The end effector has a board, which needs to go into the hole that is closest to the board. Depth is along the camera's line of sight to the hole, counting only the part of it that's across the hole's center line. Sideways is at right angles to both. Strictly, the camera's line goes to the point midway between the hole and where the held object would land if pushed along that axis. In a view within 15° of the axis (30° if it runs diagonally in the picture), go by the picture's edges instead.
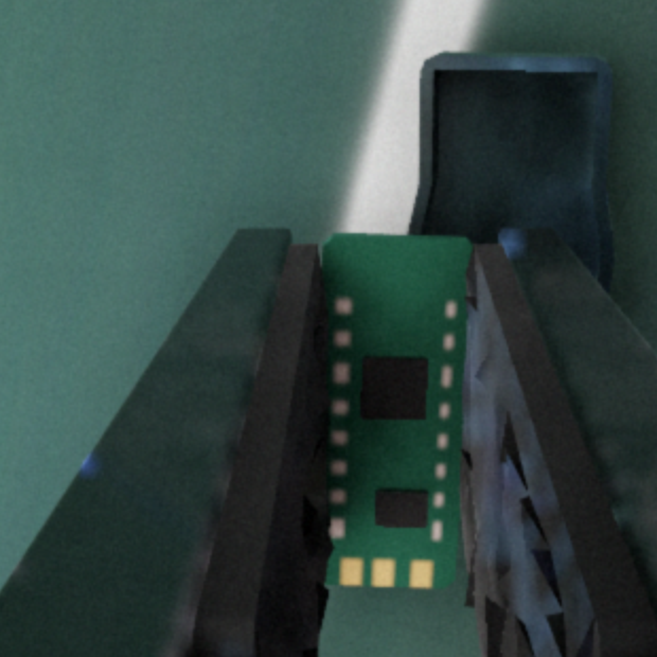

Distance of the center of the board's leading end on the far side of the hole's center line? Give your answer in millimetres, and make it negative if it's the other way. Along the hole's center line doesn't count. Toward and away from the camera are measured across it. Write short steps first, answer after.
Leading end at (391, 415), hole at (508, 258)
Gap along the axis ≈ 12.5 mm
Pushed straight in, it lands at (421, 356)
Its miss has a component of 125.0 px away from the camera
Scale that way ≈ 11.06 px/mm
Offset = 125.0 / 11.06 = 11.3 mm
Final answer: 11.3
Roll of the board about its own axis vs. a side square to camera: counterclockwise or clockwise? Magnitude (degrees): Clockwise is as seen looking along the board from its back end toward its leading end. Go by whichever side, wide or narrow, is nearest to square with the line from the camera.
clockwise, 5°
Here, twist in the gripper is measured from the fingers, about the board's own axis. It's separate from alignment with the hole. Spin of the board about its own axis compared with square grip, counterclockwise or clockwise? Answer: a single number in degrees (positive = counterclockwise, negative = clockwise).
-2
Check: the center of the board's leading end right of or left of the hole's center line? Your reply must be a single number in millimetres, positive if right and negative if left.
-3.3
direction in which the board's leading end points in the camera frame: [0.00, -0.30, 0.95]
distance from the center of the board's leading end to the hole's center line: 11.8 mm
